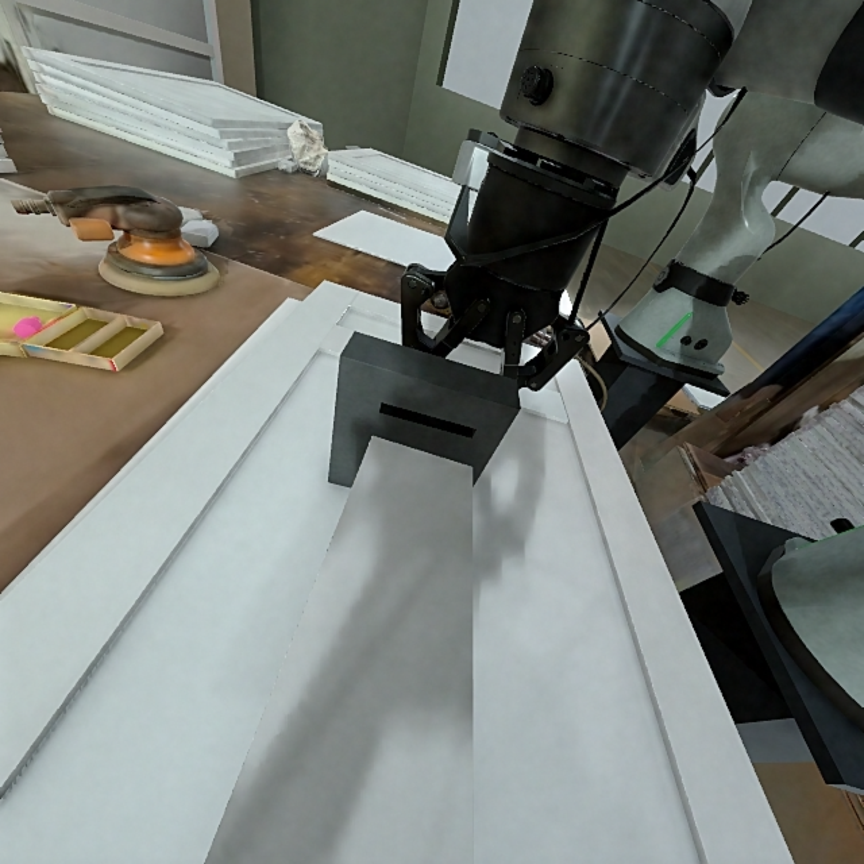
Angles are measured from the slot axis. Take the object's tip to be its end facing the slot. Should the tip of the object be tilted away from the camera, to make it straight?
No
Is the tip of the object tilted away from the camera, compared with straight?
Yes
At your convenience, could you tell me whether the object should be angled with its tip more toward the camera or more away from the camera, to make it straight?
Toward
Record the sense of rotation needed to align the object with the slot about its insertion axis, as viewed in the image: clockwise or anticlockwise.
anticlockwise
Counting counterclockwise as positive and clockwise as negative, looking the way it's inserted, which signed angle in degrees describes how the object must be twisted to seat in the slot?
2°
